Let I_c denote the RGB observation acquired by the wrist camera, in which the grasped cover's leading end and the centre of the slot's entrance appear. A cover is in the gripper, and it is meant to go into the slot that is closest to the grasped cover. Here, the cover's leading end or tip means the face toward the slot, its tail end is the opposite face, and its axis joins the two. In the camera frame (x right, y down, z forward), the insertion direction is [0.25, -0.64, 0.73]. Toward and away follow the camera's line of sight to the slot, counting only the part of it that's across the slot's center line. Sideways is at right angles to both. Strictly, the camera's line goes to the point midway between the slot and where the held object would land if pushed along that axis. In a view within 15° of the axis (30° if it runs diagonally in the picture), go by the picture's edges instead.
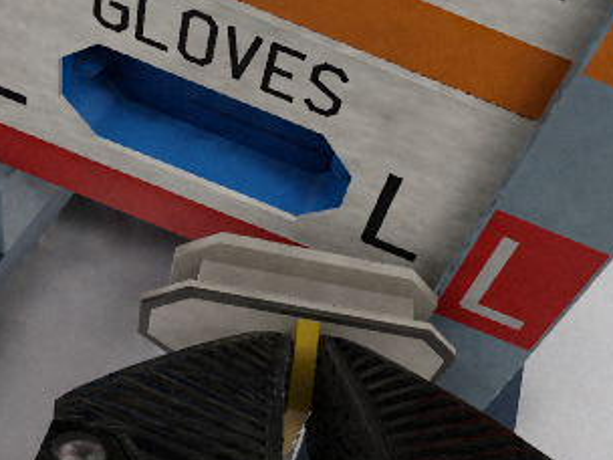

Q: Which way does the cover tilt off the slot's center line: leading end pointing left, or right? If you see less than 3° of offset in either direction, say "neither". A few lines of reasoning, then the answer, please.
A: Leading end at [305, 285]
20 mm back along its center line: [293, 383]
If it were straight, that would be at [268, 375]
The difference has a component of 26.1 px right
At about 5.7 px/mm, that's 26.1 / 5.7 = 4.6 mm
Its tail end leans asin(4.6 / 20) = 13° that way, so its leading end points left
Final answer: left
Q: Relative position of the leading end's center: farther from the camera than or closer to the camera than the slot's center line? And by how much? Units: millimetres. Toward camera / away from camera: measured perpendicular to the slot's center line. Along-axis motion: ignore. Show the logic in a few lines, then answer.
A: Leading end at [305, 285], slot at [201, 137]
Gap along the axis ≈ 11.1 mm
Pushed straight in, it lands at [322, 241]
Its miss has a component of 40.3 px farther from the camera
Scale that way ≈ 3.27 px/mm
Offset = 40.3 / 3.27 = 12.3 mm
Final answer: farther, 12.3 mm
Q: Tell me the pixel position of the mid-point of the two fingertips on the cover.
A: [296, 364]
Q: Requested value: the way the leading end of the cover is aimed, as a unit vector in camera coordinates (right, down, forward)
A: [0.04, -0.73, 0.68]
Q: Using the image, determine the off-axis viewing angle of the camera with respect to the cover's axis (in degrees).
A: 58°
